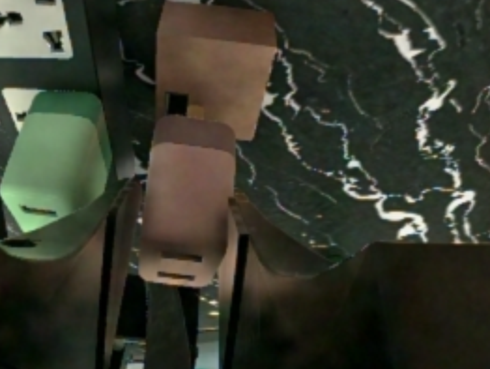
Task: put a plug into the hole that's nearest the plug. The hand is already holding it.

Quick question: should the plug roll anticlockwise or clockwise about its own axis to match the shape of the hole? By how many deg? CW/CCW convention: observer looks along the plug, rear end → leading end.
4° anticlockwise
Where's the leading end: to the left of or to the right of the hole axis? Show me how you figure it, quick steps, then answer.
Leading end at [193, 117], hole at [175, 109]
Gap along the axis ≈ 3.0 mm
Pushed straight in, it lands at [194, 111]
Its miss has a component of 18.7 px to the right
Scale that way ≈ 2.56 px/mm
Offset = 18.7 / 2.56 = 7.3 mm
So: right
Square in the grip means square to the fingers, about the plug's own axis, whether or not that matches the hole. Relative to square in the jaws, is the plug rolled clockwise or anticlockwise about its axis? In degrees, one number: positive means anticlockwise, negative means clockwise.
-6
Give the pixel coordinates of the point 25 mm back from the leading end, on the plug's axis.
[188, 171]
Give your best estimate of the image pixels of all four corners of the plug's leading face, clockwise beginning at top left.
[188, 103], [204, 106], [199, 129], [183, 127]
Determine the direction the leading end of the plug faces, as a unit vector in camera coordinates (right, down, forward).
[0.09, -0.81, 0.58]
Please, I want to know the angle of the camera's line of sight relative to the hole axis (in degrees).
47
